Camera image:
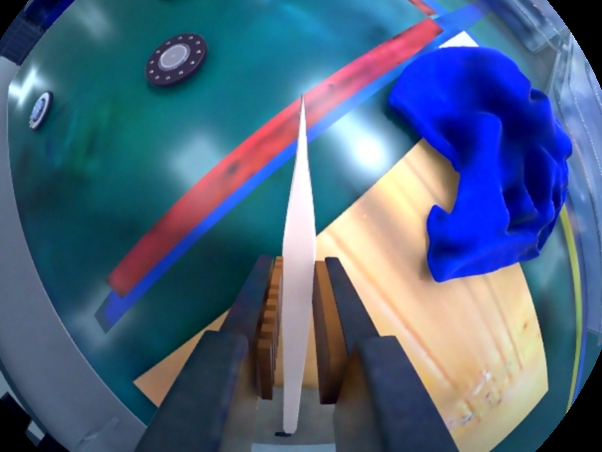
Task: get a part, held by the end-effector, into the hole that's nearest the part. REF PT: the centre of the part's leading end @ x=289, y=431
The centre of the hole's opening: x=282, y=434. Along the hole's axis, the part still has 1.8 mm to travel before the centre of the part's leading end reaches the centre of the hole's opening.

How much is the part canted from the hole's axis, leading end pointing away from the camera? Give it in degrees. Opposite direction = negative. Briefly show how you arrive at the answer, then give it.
Leading end at x=289, y=431
50 mm back along its center line: x=295, y=337
If it were straight, that would be at x=295, y=338
The difference has a component of 1.2 px farther from the camera
At about 1.39 px/mm, that's 1.2 / 1.39 = 0.9 mm
Its tail end leans asin(0.9 / 50) = 1° that way, so its leading end points closer to the camera
Final answer: -1
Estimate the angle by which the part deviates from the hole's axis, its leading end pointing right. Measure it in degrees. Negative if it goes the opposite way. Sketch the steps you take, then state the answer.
Leading end at x=289, y=431
50 mm back along its center line: x=295, y=337
If it were straight, that would be at x=295, y=338
The difference has a component of 0.2 px right
At about 3.04 px/mm, that's 0.2 / 3.04 = 0.1 mm
Its tail end leans asin(0.1 / 50) = 0° that way
Final answer: 0
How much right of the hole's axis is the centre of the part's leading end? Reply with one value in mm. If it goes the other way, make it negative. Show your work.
Leading end at x=289, y=431, hole at x=282, y=434
Gap along the axis ≈ 1.8 mm
Pushed straight in, it lands at x=289, y=434
Its miss has a component of 6.5 px right
Scale that way ≈ 2.37 px/mm
Offset = 6.5 / 2.37 = 2.7 mm
Final answer: 2.7
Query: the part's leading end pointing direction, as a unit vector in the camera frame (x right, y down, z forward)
[-0.04, 1.00, -0.02]
